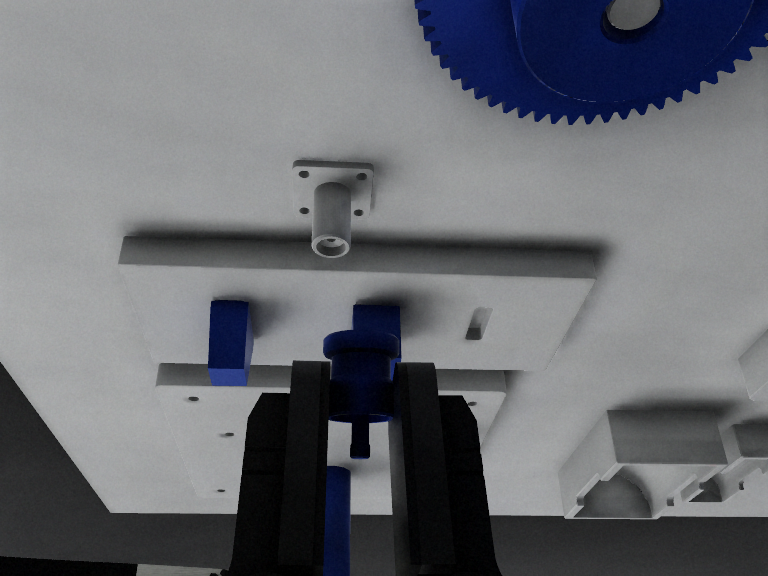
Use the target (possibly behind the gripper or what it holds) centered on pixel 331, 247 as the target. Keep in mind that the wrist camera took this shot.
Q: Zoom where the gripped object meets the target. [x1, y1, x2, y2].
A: [170, 156, 590, 576]
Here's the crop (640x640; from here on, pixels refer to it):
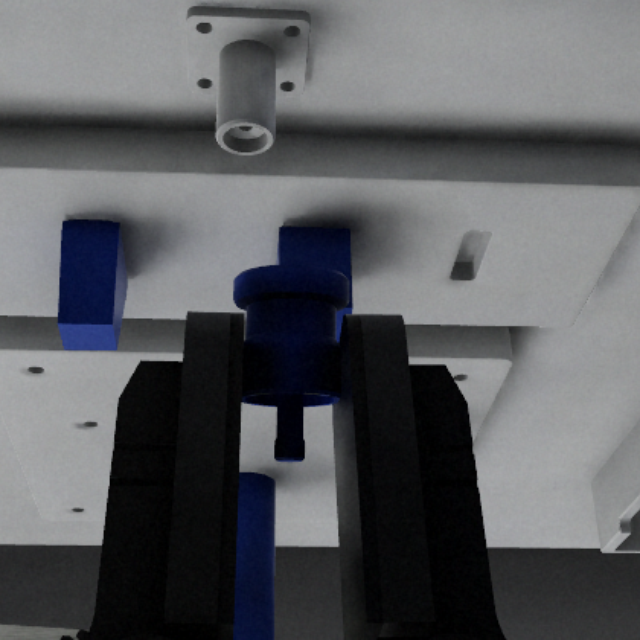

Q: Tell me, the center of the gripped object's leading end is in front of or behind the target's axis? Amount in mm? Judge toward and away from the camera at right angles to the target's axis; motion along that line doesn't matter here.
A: 3.3 mm in front

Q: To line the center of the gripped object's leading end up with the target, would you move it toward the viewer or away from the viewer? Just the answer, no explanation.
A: Away

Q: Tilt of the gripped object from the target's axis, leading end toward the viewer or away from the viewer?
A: Toward

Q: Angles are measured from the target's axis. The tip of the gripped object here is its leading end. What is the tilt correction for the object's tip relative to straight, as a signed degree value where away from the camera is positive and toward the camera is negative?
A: +15°

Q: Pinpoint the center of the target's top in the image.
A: (245, 139)

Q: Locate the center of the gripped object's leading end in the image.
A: (291, 278)

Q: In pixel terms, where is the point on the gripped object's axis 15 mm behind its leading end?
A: (290, 398)

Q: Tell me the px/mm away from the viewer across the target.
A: 4.3

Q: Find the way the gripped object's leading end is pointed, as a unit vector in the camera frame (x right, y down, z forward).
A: [0.00, -0.95, 0.31]

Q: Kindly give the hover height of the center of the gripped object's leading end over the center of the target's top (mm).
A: 24.0

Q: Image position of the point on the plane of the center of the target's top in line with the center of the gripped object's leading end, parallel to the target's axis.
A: (291, 125)
